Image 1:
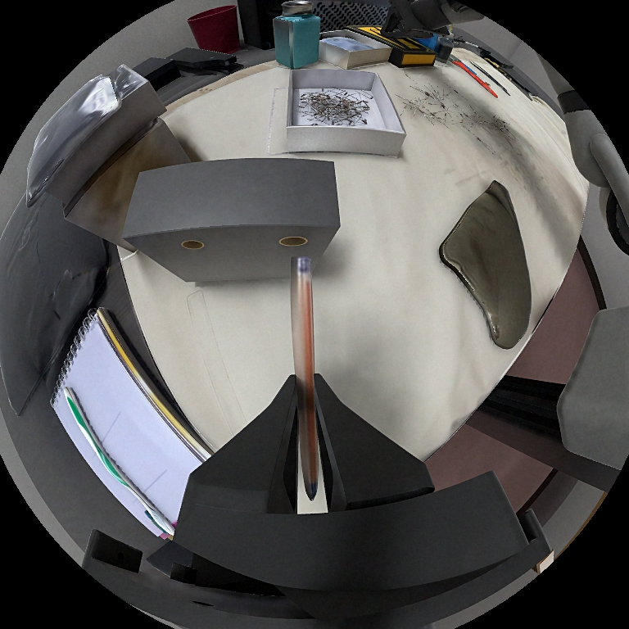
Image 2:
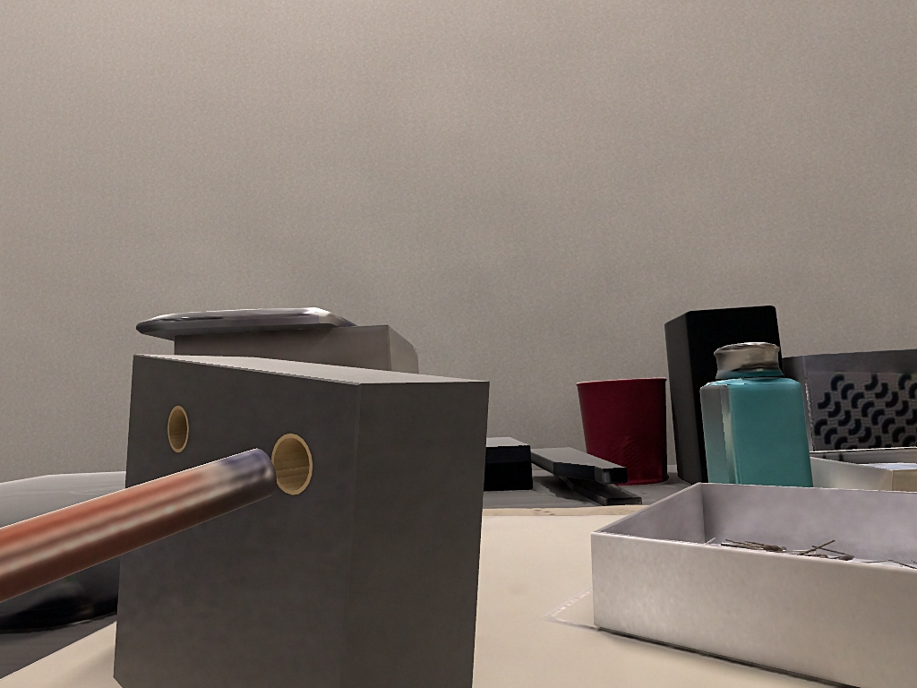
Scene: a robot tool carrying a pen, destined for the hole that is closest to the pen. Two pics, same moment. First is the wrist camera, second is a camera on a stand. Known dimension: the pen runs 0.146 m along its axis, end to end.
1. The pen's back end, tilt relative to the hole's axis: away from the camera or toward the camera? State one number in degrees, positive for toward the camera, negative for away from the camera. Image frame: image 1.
-10
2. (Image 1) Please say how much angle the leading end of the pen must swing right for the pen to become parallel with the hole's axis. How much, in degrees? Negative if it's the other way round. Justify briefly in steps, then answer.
Leading end at x=300, y=257
50 mm back along its center line: x=304, y=364
If it were straight, that would be at x=305, y=368
The difference has a component of 0.0 px right
At about 2.19 px/mm, that's 0.0 / 2.19 = 0.0 mm
Its back end leans asin(0.0 / 50) = 0° that way
Final answer: 0
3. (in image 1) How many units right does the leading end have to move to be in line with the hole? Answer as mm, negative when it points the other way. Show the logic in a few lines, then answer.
Leading end at x=300, y=257, hole at x=293, y=241
Gap along the axis ≈ 8.0 mm
Pushed straight in, it lands at x=300, y=241
Its miss has a component of 7.0 px right
Scale that way ≈ 2.15 px/mm
Offset = 7.0 / 2.15 = 3.3 mm
Final answer: -3.3
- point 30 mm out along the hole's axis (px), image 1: x=294, y=305
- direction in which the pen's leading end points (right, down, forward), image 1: [-0.03, -1.00, -0.09]
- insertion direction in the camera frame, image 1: [-0.04, -1.00, 0.09]
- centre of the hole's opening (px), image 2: x=291, y=463
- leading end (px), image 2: x=262, y=472
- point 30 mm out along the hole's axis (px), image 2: x=113, y=488
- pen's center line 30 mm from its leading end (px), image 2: x=59, y=544
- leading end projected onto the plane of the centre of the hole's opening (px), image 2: x=301, y=466
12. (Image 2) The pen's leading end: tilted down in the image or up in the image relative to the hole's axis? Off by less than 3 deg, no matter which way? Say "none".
up
